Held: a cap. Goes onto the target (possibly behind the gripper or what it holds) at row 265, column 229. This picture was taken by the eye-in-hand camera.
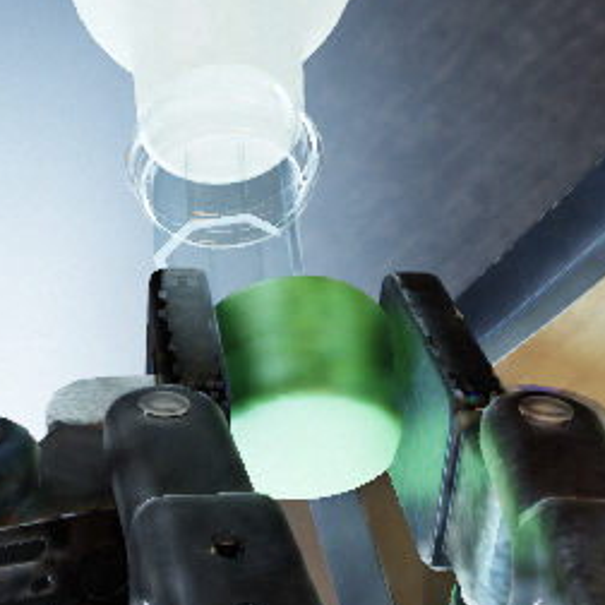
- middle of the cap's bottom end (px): (291, 336)
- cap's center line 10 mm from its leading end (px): (298, 398)
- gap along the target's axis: 10.2 mm
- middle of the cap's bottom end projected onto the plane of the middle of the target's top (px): (286, 277)

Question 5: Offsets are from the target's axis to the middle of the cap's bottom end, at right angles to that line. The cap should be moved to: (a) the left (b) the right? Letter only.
a

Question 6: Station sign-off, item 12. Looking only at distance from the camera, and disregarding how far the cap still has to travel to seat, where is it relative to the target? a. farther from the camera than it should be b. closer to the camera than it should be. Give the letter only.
a

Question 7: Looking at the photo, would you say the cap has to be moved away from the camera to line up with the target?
No

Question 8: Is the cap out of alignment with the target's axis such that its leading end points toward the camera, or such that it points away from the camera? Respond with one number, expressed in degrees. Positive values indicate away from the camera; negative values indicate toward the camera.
0
